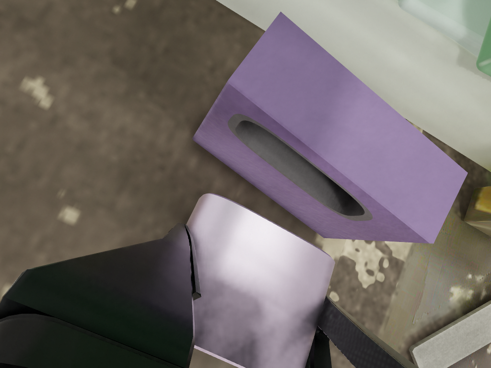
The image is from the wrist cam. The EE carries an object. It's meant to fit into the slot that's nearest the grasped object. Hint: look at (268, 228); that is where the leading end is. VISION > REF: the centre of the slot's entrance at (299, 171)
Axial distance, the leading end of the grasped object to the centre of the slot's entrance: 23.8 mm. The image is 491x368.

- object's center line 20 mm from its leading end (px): (248, 281)
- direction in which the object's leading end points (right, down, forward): [0.37, -0.83, 0.42]
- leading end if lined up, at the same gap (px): (265, 224)
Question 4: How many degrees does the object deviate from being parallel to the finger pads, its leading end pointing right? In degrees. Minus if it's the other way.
1
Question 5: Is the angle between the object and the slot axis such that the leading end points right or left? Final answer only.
left
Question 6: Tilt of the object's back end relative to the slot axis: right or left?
right
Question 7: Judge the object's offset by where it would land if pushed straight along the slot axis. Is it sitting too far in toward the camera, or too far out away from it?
Too far out away from it
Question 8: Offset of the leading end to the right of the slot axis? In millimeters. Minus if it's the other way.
1.8
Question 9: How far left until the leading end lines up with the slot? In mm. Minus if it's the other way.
1.8
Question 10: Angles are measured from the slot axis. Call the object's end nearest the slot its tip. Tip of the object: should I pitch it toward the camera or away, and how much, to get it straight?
Toward, 9°
